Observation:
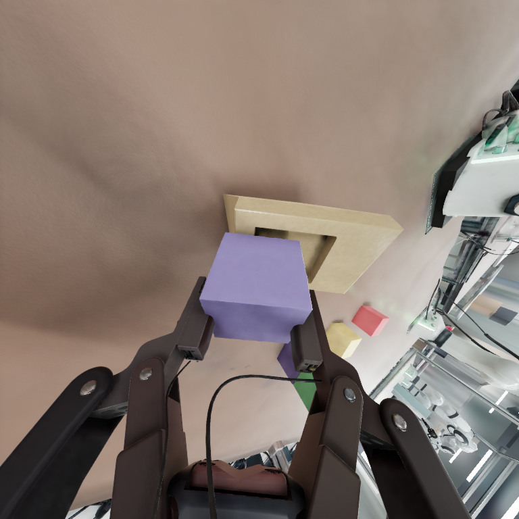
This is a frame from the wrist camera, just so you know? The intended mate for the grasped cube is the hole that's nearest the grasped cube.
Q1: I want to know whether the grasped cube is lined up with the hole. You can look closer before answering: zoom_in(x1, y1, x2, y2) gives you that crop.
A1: zoom_in(130, 110, 400, 380)
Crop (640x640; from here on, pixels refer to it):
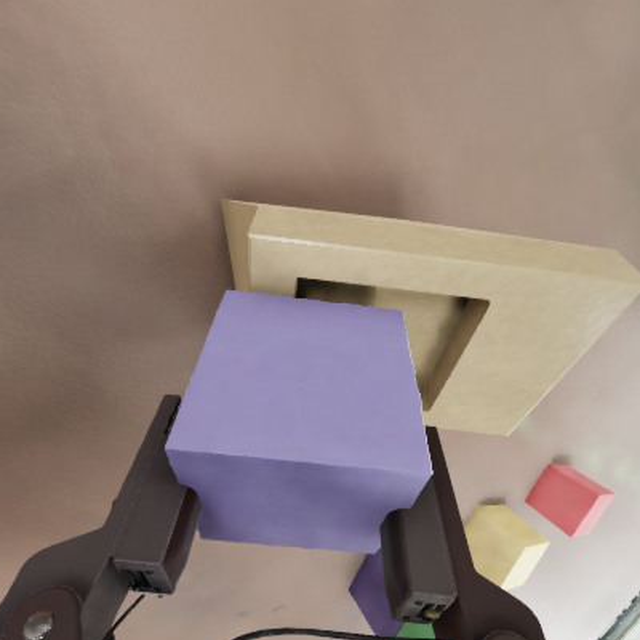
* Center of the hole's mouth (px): (373, 355)
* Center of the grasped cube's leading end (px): (307, 357)
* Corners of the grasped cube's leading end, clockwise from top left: (225, 287), (405, 308), (368, 409), (235, 394)
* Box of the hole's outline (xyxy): [286, 276, 493, 412]
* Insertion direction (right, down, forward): [0.07, -0.71, 0.70]
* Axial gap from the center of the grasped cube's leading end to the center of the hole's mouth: 2 mm
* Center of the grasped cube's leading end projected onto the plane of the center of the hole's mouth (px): (308, 354)
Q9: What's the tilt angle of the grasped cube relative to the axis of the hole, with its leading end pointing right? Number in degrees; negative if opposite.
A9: 0
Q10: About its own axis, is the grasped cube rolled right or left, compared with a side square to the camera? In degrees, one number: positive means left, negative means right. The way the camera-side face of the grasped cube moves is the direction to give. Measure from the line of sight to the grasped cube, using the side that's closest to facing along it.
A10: -1
